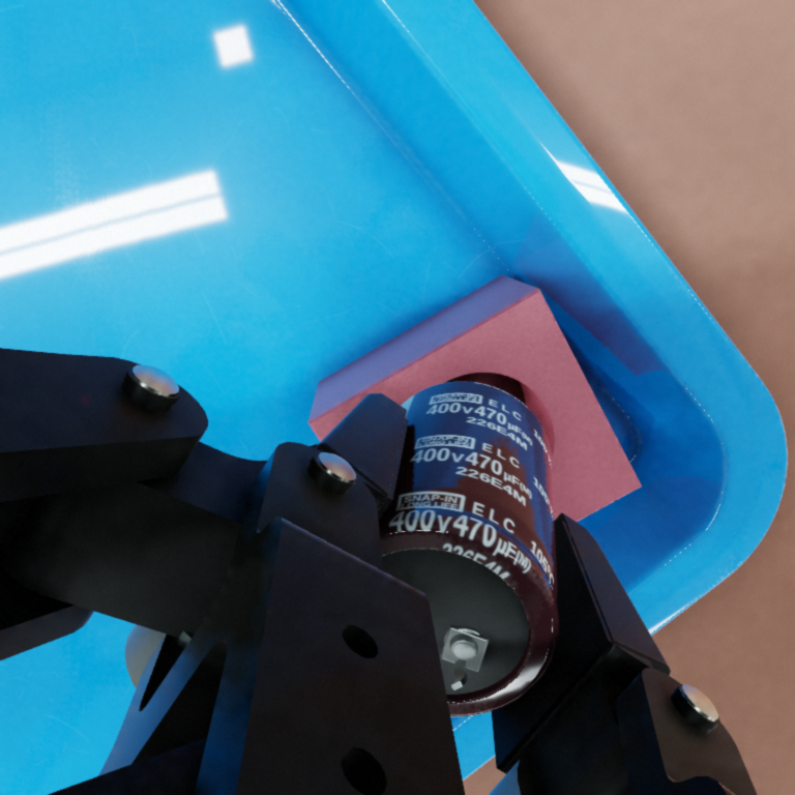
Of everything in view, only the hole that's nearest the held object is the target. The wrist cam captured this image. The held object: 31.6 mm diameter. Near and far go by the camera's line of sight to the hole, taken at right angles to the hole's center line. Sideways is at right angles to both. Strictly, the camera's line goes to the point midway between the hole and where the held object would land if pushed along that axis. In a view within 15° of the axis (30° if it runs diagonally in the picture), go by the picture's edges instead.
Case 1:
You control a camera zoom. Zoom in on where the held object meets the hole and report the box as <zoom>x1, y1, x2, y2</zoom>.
<zoom>230, 260, 700, 730</zoom>
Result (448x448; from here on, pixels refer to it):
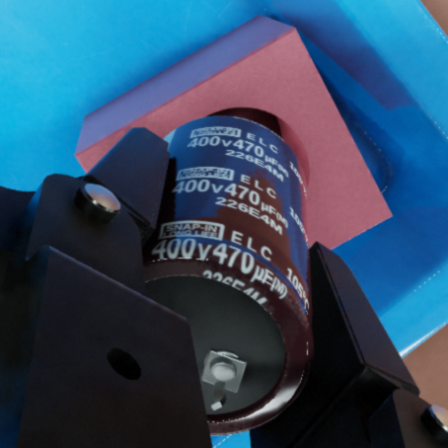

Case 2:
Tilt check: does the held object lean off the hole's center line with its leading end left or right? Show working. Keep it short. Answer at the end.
Leading end at (224, 187)
30 mm back along its center line: (207, 278)
If it were straight, that would be at (253, 251)
The difference has a component of 53.8 px left
At about 6.45 px/mm, that's 53.8 / 6.45 = 8.3 mm
Its back end leans asin(8.3 / 30) = 16° that way, so its leading end points right
Final answer: right

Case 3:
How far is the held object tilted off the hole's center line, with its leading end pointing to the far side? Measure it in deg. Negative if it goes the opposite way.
-3

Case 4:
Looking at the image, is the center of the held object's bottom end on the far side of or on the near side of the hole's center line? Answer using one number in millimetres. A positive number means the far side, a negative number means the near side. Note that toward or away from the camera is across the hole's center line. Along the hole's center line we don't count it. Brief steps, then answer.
Leading end at (224, 187), hole at (239, 177)
Gap along the axis ≈ 19.5 mm
Pushed straight in, it lands at (211, 159)
Its miss has a component of 27.6 px to the near side
Scale that way ≈ 4.18 px/mm
Offset = 27.6 / 4.18 = 6.6 mm
Final answer: -6.6

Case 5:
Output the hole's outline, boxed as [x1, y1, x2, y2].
[167, 107, 309, 243]
